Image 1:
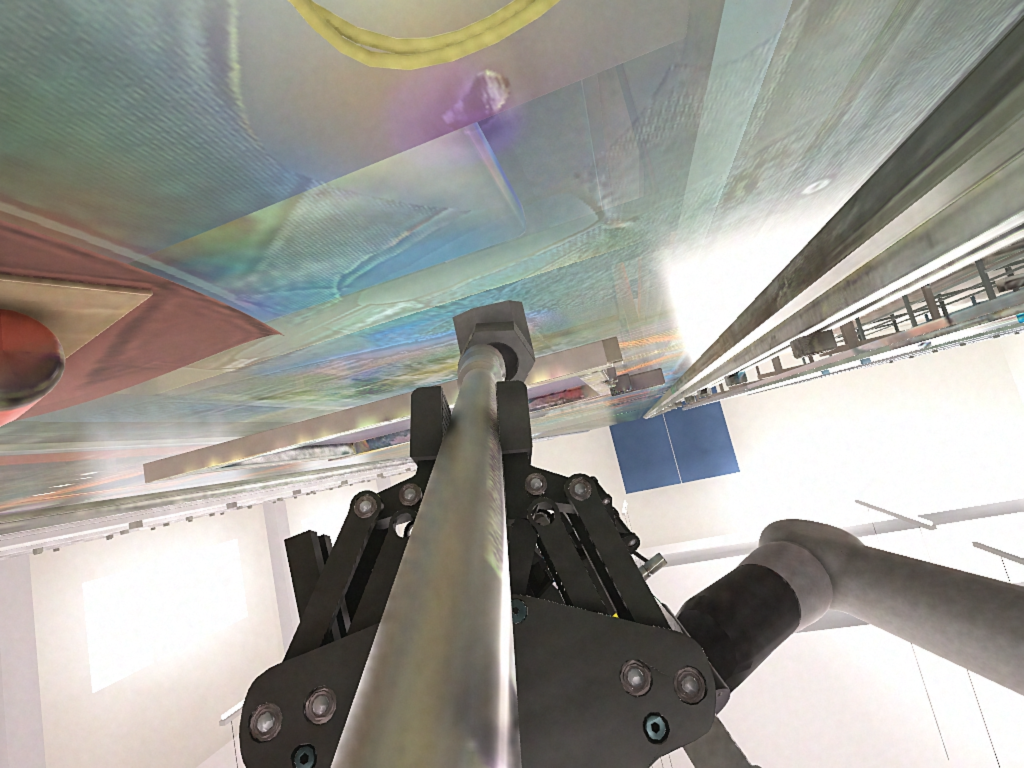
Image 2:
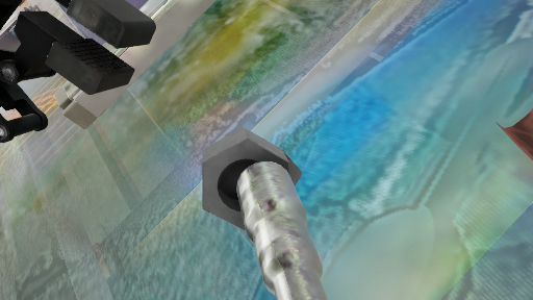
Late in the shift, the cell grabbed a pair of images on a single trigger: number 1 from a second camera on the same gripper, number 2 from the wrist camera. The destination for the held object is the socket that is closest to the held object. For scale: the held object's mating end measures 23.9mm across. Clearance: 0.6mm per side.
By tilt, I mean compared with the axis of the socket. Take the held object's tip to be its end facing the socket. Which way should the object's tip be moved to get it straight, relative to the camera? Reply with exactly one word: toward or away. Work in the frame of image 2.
away
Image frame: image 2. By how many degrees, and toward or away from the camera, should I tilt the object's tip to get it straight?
10 degrees, away from the camera.
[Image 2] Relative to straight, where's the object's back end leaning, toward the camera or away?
It's leaning away from the camera.
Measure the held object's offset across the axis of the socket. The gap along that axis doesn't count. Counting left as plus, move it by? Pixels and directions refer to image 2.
8 mm
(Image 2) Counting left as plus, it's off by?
-8 mm
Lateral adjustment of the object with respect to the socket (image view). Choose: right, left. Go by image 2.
Left
